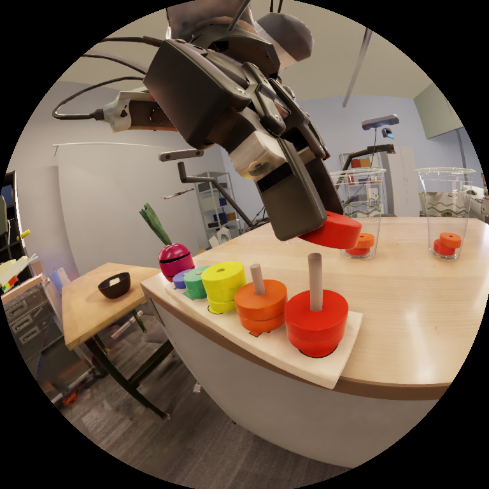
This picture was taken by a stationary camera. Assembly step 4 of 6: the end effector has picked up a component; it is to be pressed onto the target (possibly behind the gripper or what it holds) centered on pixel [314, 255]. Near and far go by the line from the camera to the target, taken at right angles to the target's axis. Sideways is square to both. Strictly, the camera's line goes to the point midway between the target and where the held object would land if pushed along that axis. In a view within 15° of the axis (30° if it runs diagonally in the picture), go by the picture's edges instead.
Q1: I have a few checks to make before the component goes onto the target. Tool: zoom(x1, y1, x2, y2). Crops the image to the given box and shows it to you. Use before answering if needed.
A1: zoom(260, 170, 380, 290)
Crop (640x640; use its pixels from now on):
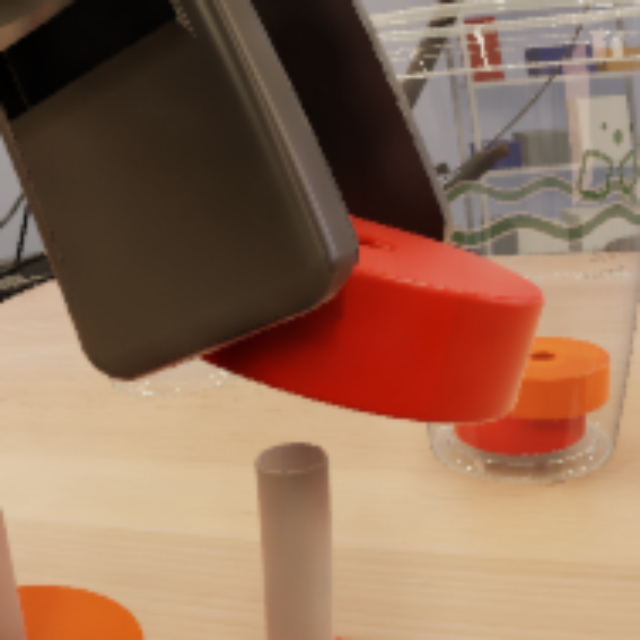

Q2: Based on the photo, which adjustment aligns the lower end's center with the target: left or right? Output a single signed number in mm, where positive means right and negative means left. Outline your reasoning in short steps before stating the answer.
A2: Lower end at [325, 345], target at [291, 454]
Gap along the axis ≈ 8.4 mm
Pushed straight on, it lands at [332, 432]
Its miss has a component of 42.3 px right
Scale that way ≈ 10.63 px/mm
Offset = 42.3 / 10.63 = 4.0 mm
=> -4.0

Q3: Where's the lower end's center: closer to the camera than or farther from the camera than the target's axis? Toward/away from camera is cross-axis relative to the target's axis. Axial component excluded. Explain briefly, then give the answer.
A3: Lower end at [325, 345], target at [291, 454]
Gap along the axis ≈ 8.4 mm
Pushed straight on, it lands at [332, 432]
Its miss has a component of 19.5 px farther from the camera
Scale that way ≈ 3.95 px/mm
Offset = 19.5 / 3.95 = 4.9 mm
=> Farther

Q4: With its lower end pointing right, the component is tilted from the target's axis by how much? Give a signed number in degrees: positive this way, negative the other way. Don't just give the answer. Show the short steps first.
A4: Lower end at [325, 345]
10 mm back along its center line: [349, 238]
If it were straight, that would be at [313, 235]
The difference has a component of 35.5 px right
At about 10.91 px/mm, that's 35.5 / 10.91 = 3.3 mm
Its back end leans asin(3.3 / 10) = 19° that way, so its lower end points left
=> -19
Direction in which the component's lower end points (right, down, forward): [-0.11, 0.92, 0.37]
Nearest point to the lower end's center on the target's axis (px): [283, 364]
